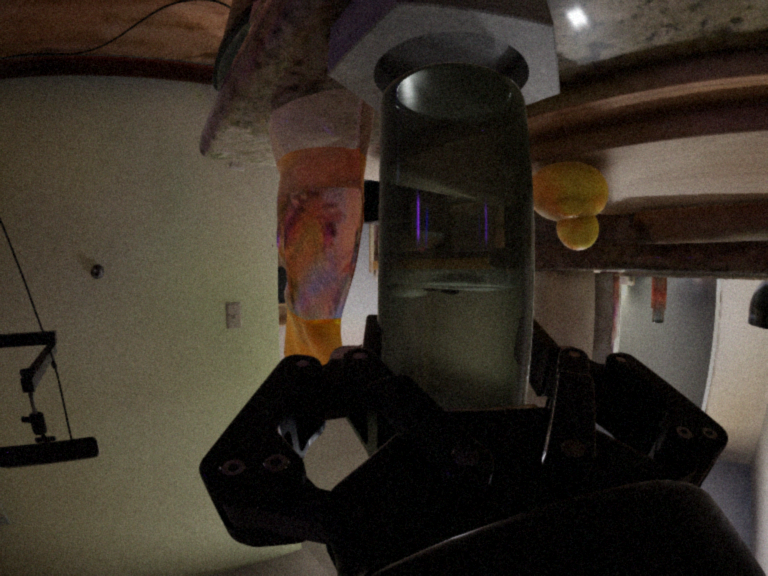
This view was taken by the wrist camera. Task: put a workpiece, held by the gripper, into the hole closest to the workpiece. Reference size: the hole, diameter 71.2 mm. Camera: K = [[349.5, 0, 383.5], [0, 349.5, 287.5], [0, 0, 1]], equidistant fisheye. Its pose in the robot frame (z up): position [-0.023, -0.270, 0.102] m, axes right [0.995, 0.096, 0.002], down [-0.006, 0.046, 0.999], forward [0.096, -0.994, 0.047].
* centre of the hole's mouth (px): (451, 78)
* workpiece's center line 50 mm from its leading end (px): (456, 192)
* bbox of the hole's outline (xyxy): [373, 31, 528, 110]
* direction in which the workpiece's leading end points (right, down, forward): [0.01, -1.00, -0.04]
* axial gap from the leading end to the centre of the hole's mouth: 3.7 mm
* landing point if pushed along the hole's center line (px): (451, 88)
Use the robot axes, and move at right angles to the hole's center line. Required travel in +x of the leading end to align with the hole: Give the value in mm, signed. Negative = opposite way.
-2.8
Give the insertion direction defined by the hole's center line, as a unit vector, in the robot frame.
[0.00, 0.00, -1.00]
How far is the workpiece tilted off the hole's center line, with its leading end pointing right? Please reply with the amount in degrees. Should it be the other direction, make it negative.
+0.7
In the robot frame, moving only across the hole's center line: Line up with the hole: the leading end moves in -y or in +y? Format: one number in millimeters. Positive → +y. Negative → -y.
+9.7
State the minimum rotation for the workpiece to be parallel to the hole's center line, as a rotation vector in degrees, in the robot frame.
[0, 1, 0]
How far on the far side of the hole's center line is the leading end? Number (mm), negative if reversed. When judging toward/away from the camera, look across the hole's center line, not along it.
+10.0
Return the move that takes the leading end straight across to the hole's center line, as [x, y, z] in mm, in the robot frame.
[-2.8, 9.7, 0.0]
